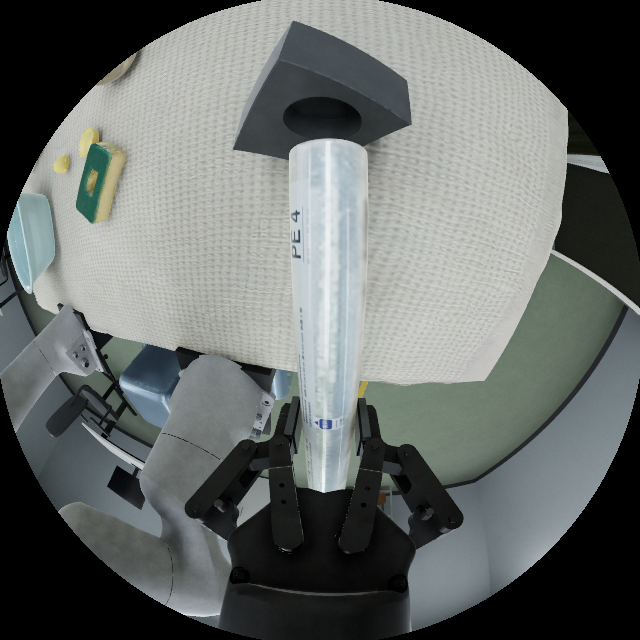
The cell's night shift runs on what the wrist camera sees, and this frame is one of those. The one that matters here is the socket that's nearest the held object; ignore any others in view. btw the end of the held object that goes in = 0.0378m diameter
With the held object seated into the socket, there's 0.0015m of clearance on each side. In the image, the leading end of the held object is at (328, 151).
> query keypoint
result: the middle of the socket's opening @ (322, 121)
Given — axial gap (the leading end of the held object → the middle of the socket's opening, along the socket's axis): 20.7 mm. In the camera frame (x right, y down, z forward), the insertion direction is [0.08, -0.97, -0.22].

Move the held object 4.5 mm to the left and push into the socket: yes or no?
No. Tilt the held object's rear end 6 degrees to the left and 9 degrees nearer to the camera, pivoting on its leading end. Then make that move, and push it straight in.
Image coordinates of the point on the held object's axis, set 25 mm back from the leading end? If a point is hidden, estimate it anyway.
(328, 198)
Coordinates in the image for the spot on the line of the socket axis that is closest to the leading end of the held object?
(318, 151)
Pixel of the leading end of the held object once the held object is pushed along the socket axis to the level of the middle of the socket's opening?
(331, 121)
